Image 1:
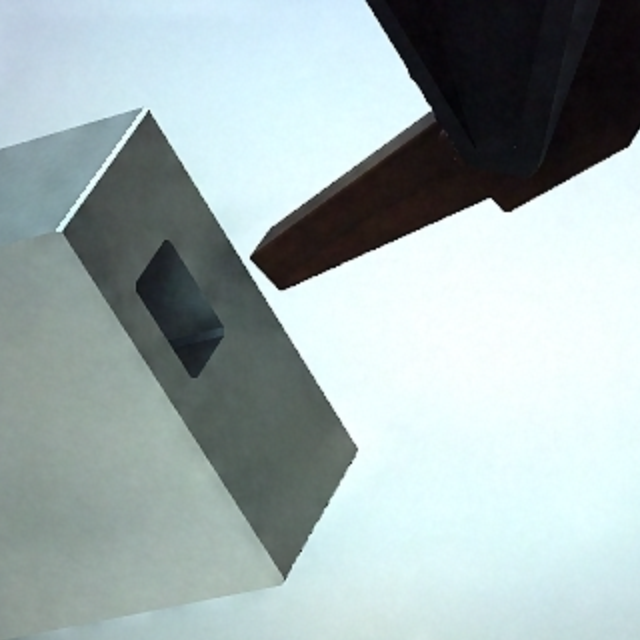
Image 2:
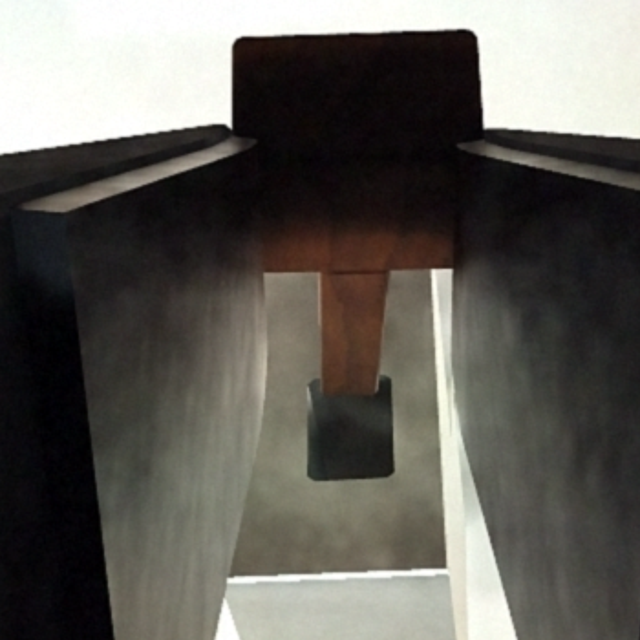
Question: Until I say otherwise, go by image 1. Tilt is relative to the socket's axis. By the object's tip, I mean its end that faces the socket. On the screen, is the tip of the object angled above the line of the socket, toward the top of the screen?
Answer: No
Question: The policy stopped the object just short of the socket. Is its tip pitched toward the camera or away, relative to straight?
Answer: Its tip is pitched away from the camera.
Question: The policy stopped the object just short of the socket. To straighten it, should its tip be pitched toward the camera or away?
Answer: Its tip should be pitched toward the camera.
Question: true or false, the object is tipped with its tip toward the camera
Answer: false
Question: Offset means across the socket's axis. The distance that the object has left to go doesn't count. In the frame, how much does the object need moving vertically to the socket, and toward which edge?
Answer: 2.7 mm, toward the bottom edge
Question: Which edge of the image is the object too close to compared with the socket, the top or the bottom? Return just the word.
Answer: top
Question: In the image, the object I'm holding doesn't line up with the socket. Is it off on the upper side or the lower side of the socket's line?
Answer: upper
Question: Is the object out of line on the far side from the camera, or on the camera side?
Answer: On the camera side, 3.1 mm.
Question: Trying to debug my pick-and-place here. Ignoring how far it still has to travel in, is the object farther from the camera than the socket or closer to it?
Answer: Closer
